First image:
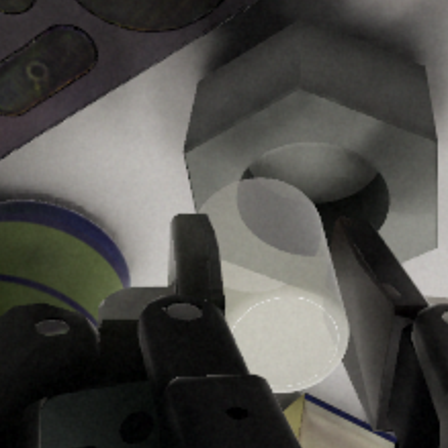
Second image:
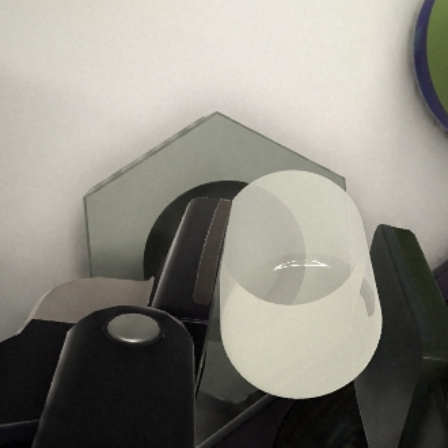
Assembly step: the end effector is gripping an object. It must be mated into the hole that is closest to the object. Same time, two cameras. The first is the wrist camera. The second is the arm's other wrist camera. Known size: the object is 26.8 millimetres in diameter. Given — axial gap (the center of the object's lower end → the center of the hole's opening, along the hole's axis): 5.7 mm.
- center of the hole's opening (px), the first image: (311, 202)
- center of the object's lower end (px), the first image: (256, 236)
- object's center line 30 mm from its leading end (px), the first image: (279, 323)
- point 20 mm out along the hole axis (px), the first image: (310, 272)
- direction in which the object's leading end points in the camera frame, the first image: [-0.03, -0.38, 0.93]
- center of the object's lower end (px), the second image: (292, 239)
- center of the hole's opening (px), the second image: (227, 261)
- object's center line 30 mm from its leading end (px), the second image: (300, 312)
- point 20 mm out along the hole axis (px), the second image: (247, 281)
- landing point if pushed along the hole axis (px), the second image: (284, 235)
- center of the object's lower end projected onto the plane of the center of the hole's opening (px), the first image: (258, 217)

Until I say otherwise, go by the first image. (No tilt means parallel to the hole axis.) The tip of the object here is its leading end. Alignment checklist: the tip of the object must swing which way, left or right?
right

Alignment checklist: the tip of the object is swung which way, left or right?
left

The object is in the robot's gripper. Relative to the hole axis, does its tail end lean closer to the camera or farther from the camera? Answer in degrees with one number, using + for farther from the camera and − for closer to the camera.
-13.6

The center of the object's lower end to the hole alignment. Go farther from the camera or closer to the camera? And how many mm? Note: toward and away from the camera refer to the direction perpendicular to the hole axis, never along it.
closer, 5.4 mm

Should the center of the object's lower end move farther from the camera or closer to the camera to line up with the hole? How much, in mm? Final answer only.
closer, 5.4 mm
